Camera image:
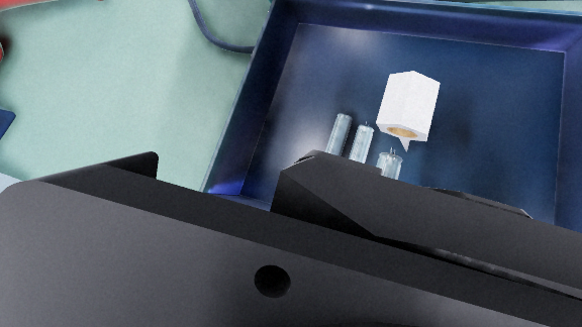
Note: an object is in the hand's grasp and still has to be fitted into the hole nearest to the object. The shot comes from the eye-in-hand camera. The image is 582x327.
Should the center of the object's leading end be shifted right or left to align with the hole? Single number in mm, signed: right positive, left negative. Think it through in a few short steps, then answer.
Leading end at (393,148), hole at (402,132)
Gap along the axis ≈ 9.4 mm
Pushed straight in, it lands at (397,133)
Its miss has a component of 4.3 px left
Scale that way ≈ 1.74 px/mm
Offset = 4.3 / 1.74 = 2.5 mm
Answer: 2.5
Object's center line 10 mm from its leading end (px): (388,165)
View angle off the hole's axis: 76°
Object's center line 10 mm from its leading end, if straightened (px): (389,165)
